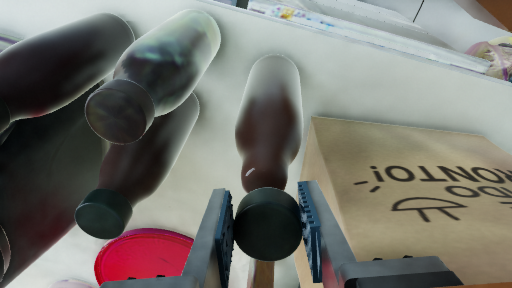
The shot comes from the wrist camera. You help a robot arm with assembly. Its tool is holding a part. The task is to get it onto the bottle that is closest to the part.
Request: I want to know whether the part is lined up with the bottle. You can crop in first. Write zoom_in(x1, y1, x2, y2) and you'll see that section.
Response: zoom_in(180, 148, 320, 288)
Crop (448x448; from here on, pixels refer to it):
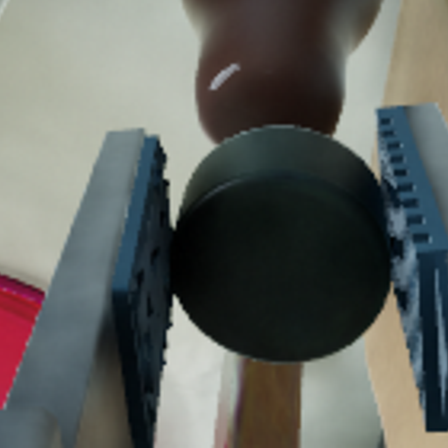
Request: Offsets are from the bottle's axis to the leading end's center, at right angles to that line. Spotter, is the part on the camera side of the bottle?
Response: Yes
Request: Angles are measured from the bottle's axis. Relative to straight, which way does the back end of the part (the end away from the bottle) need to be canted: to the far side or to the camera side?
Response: Far side
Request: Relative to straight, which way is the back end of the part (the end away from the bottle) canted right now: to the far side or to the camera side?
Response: Camera side
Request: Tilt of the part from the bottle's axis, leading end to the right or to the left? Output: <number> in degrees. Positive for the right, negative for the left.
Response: +1
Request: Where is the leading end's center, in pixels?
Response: (284, 216)
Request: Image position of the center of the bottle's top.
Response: (266, 122)
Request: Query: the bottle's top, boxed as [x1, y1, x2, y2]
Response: [206, 72, 327, 169]
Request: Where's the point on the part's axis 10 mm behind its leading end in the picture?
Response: (280, 254)
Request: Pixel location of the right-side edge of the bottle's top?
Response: (328, 127)
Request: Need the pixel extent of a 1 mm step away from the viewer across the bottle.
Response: 4.5
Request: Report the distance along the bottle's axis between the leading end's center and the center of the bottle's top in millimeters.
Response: 25 mm
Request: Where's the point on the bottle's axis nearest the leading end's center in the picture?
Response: (257, 224)
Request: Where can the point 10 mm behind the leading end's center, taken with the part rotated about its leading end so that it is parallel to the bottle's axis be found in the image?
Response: (281, 265)
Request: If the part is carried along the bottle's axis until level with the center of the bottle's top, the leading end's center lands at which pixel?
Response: (291, 115)
